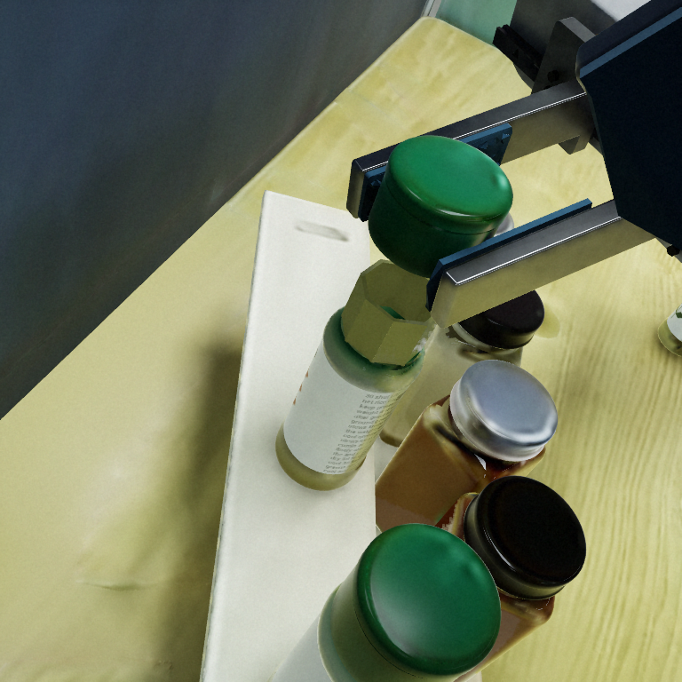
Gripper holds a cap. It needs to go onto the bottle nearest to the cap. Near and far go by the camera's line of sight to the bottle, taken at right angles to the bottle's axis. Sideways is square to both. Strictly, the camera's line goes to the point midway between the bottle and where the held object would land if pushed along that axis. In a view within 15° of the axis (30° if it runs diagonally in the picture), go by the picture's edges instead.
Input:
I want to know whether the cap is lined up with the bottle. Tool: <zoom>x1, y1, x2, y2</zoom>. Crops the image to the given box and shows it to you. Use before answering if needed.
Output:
<zoom>270, 160, 520, 410</zoom>
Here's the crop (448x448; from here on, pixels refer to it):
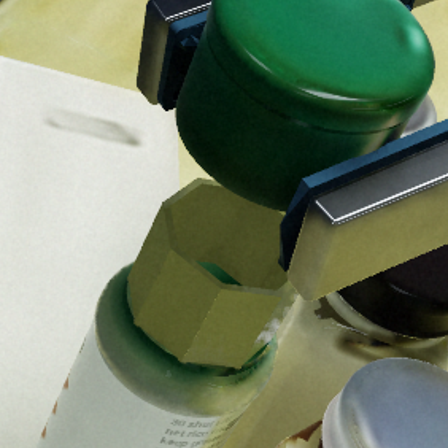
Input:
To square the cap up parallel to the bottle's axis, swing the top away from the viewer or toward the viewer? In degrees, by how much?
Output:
2.8 degrees away
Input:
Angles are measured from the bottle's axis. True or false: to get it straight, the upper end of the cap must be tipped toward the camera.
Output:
False
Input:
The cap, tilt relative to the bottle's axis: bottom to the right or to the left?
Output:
Right
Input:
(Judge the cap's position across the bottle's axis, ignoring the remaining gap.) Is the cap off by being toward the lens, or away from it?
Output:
Toward the lens, 3 mm.
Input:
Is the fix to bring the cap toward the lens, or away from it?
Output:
Away from the lens, 3 mm.
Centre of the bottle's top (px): (238, 235)
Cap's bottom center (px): (277, 138)
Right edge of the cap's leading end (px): (374, 184)
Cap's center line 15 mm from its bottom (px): (309, 67)
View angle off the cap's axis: 51.5 degrees
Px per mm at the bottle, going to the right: 5.7
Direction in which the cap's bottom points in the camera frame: [-0.25, 0.62, 0.74]
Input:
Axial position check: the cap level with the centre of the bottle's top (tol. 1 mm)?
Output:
No
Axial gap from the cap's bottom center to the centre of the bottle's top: 24 mm
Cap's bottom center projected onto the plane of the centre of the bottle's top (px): (223, 240)
